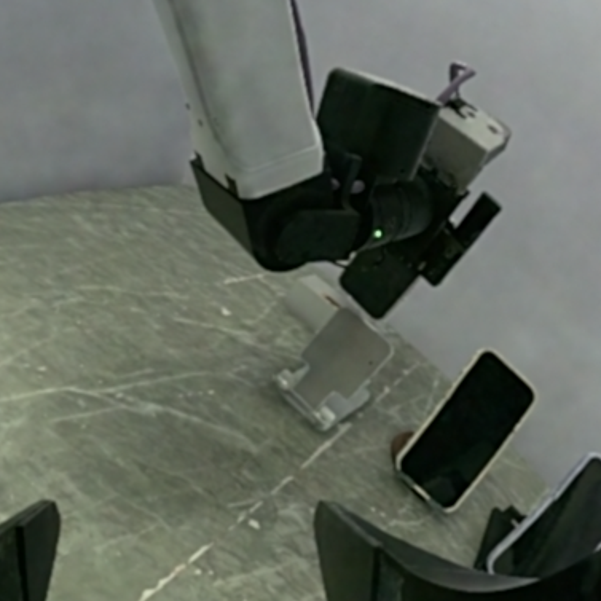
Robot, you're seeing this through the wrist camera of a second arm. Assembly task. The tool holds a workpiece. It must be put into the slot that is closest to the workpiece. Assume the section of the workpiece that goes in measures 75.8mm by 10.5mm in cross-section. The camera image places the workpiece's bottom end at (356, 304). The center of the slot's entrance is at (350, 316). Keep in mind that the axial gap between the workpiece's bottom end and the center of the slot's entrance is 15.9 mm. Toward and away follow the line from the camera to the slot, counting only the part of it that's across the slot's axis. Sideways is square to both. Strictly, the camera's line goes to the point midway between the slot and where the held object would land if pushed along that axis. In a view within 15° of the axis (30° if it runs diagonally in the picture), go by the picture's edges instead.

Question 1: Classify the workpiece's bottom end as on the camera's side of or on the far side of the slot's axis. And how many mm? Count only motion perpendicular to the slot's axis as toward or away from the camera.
Hard to tell from this view: probably between 14 mm to the camera's side and 6 mm to the far side. I'd look again from closer, or from another side.
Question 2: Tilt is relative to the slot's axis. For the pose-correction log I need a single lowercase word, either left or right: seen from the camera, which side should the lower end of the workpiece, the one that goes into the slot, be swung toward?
right
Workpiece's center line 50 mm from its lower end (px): (381, 273)
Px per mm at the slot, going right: 0.9
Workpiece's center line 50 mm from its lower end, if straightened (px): (378, 270)
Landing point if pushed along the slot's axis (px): (349, 314)
